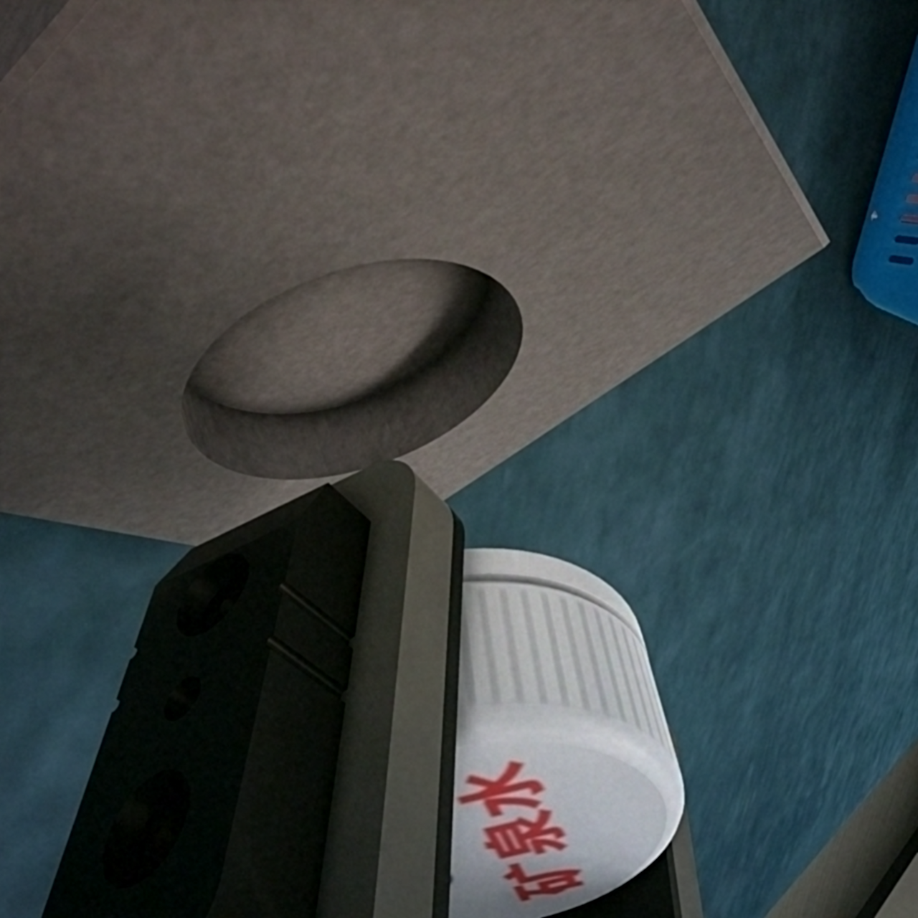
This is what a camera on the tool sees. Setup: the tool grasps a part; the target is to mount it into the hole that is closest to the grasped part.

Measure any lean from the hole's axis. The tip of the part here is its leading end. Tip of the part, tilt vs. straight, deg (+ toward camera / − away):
-23°
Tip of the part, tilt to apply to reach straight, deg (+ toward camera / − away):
23°
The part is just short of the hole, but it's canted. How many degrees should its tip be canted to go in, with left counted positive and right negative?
+11°
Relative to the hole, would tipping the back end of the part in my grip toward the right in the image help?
Yes
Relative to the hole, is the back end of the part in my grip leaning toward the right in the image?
No
